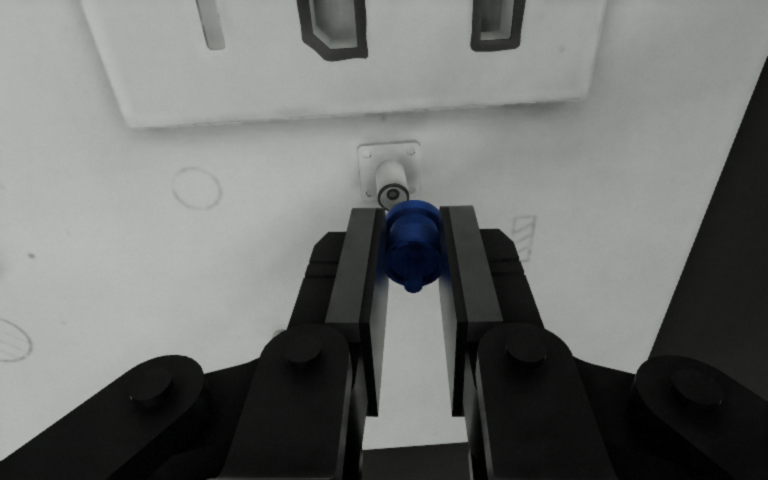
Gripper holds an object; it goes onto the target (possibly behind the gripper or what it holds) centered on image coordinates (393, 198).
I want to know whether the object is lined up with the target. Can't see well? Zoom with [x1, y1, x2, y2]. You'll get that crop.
[320, 160, 490, 330]
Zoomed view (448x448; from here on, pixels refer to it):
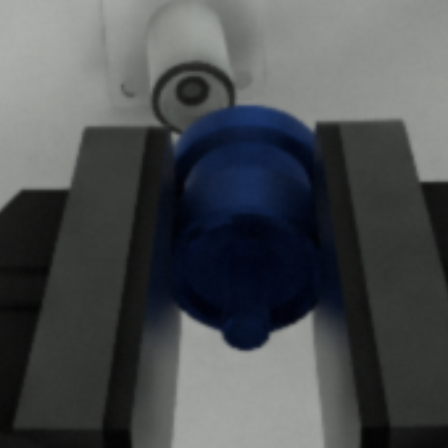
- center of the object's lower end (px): (247, 170)
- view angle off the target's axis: 29°
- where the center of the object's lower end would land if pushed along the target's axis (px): (233, 101)
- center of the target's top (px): (193, 102)
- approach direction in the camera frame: [-0.05, -0.56, 0.83]

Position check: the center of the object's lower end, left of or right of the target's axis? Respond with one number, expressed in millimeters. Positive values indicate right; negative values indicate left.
3.9

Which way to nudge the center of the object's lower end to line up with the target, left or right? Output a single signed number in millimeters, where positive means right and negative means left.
-3.9
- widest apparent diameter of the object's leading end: 160 px
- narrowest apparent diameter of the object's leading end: 132 px
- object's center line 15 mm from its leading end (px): (248, 274)

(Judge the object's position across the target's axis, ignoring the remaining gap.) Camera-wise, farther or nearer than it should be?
Farther
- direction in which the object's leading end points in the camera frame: [0.05, -0.59, 0.81]
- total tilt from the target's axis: 6°
